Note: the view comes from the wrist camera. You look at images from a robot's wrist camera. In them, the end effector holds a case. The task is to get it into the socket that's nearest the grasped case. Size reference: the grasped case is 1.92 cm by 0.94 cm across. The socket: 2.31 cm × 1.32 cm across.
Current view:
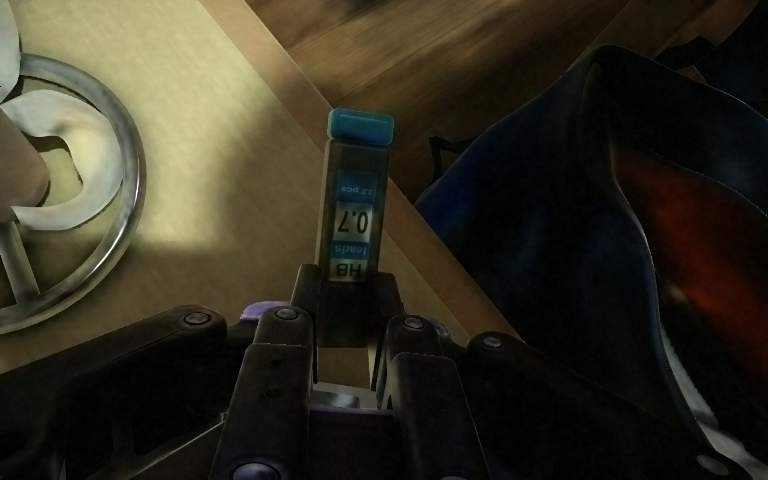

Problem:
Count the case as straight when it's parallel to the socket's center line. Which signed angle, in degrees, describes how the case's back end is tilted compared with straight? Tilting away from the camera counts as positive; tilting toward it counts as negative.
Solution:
-1.8°
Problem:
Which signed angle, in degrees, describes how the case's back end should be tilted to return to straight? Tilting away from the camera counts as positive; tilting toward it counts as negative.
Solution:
+1.8°
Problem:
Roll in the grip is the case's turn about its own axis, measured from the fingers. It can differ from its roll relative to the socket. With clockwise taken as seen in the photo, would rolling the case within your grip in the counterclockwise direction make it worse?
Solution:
Yes
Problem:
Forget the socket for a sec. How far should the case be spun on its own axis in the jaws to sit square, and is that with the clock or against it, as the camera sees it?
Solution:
12.1 degrees with the clock
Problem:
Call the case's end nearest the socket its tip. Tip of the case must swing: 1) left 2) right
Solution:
1
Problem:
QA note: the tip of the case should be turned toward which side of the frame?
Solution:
Left
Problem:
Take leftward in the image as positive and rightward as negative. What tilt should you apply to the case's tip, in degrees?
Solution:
4.8°
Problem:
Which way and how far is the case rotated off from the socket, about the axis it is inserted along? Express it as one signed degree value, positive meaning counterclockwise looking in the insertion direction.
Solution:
+11.4°
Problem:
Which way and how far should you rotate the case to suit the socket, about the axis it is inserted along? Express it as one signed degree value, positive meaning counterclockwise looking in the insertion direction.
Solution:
-11.4°
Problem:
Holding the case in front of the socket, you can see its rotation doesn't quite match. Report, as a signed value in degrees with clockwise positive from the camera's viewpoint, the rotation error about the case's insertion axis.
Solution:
-11.4 degrees
